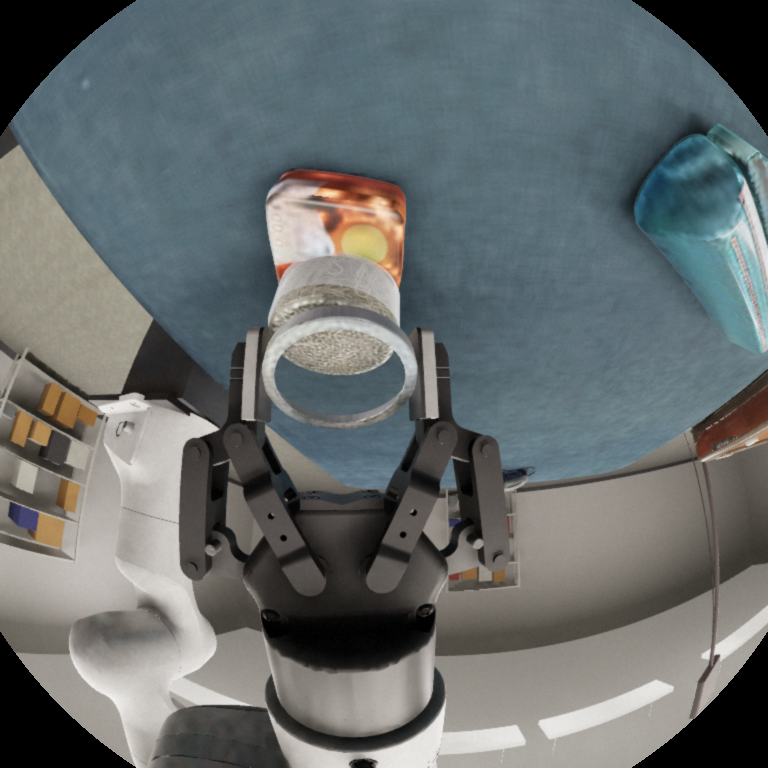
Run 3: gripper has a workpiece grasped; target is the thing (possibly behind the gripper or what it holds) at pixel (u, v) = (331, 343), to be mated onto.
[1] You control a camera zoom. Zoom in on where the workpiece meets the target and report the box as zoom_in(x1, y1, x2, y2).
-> zoom_in(220, 220, 470, 470)
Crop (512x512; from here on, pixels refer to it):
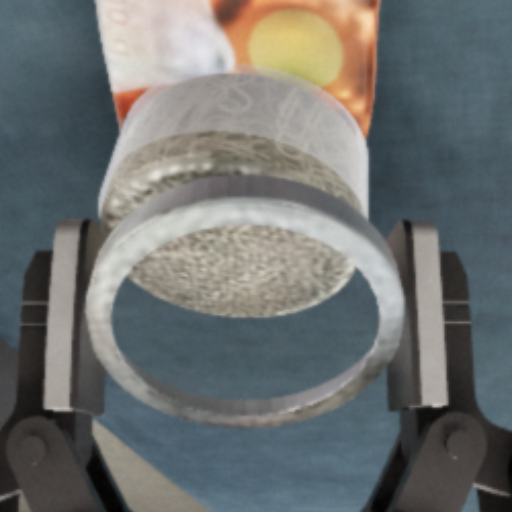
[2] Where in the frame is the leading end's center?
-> (245, 306)
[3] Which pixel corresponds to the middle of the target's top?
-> (228, 253)
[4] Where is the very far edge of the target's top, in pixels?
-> (221, 319)
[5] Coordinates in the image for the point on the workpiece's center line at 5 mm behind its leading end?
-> (245, 324)
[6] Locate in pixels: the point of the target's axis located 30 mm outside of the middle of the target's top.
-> (210, 383)
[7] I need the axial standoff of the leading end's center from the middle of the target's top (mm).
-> 12.5
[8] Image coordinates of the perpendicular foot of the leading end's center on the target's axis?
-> (220, 304)
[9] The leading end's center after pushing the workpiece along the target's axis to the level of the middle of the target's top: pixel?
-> (251, 256)
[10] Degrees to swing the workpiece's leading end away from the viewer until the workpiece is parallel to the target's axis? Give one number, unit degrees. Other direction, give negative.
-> -16
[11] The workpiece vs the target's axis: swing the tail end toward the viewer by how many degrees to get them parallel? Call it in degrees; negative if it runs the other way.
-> -16
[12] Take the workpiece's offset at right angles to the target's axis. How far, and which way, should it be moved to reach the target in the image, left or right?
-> 5.0 mm left
